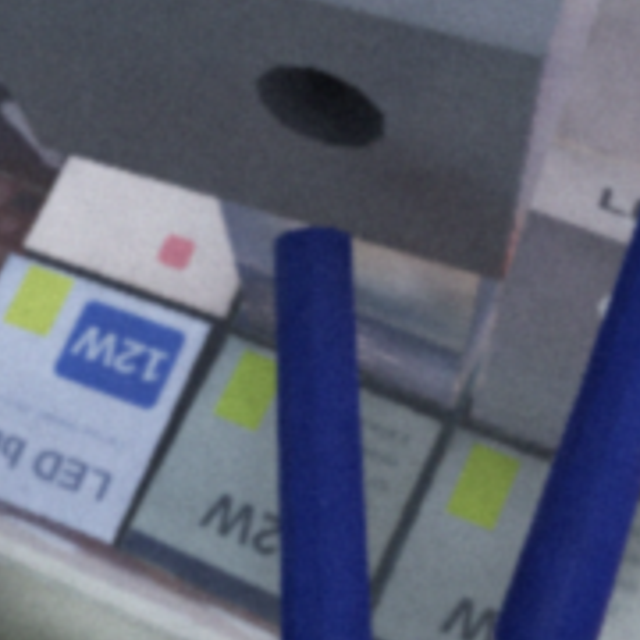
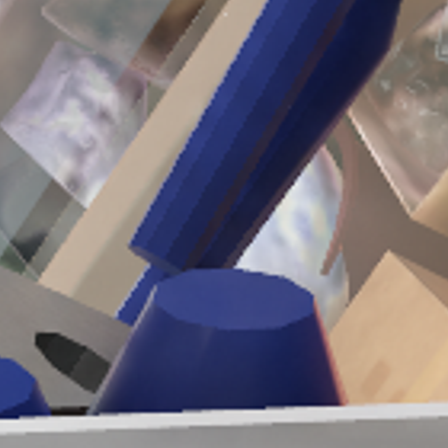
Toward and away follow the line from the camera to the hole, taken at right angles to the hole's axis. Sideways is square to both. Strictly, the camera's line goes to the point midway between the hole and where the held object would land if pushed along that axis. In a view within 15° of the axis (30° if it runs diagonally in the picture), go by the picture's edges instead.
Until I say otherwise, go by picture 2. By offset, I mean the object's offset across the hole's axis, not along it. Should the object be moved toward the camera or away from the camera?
toward the camera

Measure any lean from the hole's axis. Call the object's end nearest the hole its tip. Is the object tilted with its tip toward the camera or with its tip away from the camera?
It's tilted 22° with its tip toward the camera.

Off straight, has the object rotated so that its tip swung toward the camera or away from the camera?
Toward the camera
